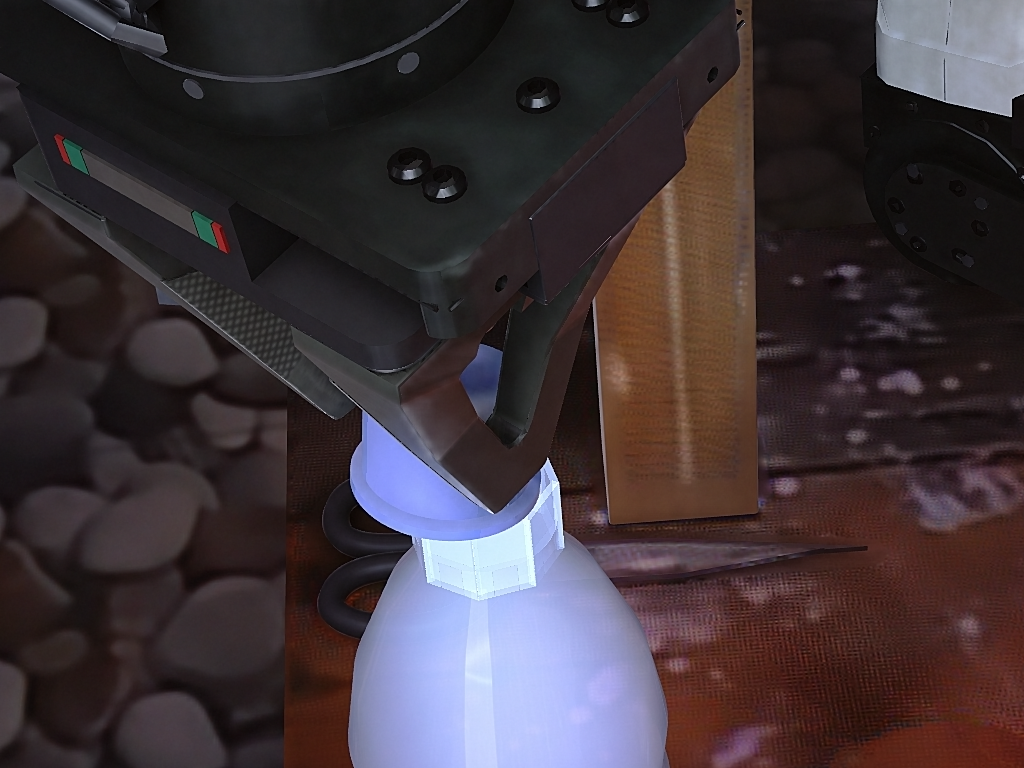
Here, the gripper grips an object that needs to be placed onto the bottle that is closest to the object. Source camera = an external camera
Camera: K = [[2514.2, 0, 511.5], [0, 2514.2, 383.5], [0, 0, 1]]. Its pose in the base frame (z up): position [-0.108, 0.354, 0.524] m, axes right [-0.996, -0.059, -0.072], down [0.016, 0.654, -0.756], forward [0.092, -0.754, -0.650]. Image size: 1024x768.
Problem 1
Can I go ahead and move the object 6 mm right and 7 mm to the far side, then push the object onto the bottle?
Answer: Not yet. Swing the object's back end 9° left and 4° to the near side, pivoting on its lower end. Then make that move, and slide it straight on.

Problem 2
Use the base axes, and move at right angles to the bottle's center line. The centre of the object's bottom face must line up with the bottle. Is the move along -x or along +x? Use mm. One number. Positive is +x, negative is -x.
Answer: -5

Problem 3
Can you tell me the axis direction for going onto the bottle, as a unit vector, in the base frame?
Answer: [0.00, 0.00, -1.00]

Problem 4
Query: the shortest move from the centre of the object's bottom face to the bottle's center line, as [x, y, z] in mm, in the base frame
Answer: [-5.2, -7.4, 0.0]
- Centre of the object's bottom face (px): (445, 480)
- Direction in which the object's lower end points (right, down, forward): [-0.07, 0.81, 0.59]
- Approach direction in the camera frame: [0.07, 0.76, 0.65]
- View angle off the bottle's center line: 47°
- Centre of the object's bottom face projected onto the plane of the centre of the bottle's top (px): (448, 509)
